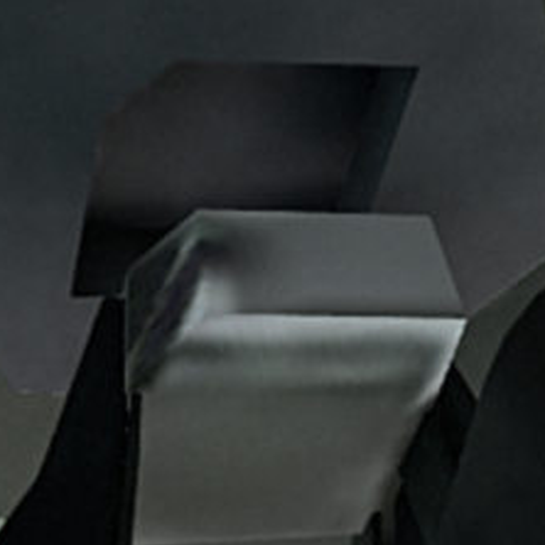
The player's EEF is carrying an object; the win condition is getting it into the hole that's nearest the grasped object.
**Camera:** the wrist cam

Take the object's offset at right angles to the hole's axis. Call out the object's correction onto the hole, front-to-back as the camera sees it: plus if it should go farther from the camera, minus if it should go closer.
-7.0 mm
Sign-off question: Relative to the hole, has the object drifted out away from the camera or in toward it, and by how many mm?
Out away from the camera, 7.0 mm
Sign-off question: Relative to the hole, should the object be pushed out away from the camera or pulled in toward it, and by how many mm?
In toward the camera, 7.0 mm
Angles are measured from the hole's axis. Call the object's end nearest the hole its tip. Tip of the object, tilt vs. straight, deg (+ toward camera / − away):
-11°
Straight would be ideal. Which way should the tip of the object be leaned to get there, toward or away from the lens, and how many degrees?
Toward the lens, 11°
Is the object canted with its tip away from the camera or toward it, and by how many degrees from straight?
Tip away from the camera, 11°
